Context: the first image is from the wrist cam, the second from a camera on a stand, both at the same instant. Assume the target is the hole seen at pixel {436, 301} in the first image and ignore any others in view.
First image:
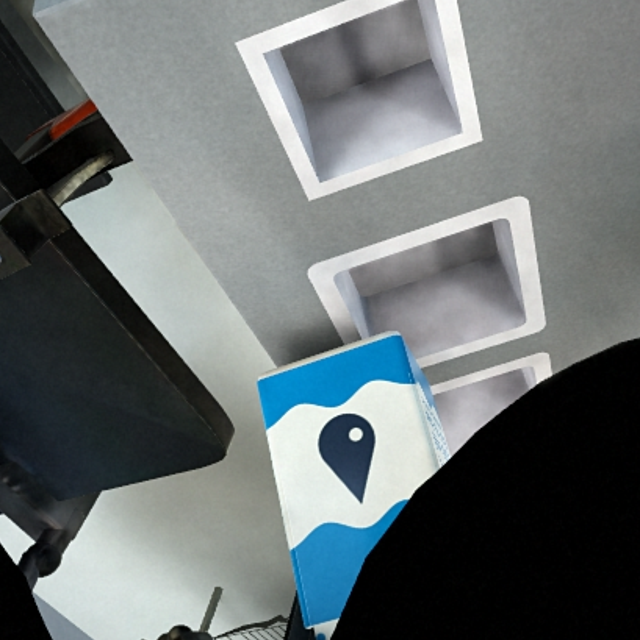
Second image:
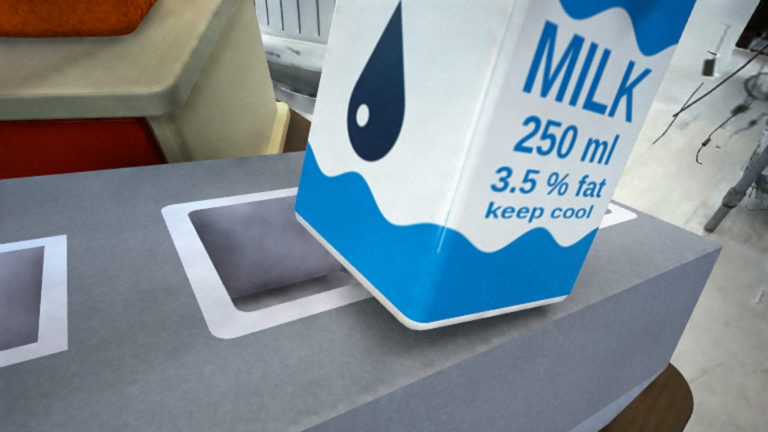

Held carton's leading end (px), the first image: [345, 374]
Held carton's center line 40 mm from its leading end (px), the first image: [380, 515]
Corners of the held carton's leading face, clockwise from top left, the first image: [253, 372], [395, 323], [425, 376], [304, 416]
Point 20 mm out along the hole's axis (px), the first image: [455, 361]
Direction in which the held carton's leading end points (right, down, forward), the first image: [-0.23, -0.87, 0.44]
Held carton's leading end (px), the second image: [425, 262]
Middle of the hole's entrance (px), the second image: [308, 233]
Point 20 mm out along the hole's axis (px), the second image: [309, 150]
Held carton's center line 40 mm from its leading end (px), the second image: [493, 42]
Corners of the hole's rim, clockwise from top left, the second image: [185, 211], [348, 187], [444, 258], [239, 315]
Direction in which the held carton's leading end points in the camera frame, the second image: [-0.25, 0.92, 0.31]
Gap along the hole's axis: 6.3 mm
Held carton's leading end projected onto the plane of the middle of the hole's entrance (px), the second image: [421, 289]
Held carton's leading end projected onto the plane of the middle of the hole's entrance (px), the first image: [342, 356]

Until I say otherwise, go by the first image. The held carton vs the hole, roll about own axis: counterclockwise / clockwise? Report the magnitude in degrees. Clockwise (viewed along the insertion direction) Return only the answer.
Counterclockwise, 2°

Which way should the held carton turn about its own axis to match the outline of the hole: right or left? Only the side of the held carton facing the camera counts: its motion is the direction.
Right

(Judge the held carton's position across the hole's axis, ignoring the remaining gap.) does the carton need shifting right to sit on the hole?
yes

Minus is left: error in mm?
-28.7 mm

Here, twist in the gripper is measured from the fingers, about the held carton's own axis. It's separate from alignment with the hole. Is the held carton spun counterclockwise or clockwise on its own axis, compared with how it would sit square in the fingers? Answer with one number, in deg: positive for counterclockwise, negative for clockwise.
+2

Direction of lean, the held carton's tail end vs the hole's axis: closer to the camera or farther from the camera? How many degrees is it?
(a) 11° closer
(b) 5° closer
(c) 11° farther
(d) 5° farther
c

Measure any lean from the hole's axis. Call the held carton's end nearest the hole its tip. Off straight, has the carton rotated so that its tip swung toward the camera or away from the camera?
Toward the camera

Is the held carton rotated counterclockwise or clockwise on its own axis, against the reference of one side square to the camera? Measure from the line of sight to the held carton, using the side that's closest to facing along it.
Counterclockwise

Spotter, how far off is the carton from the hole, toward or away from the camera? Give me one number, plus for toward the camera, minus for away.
-13.4 mm

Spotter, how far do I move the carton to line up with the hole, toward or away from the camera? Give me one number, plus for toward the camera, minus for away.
+13.4 mm
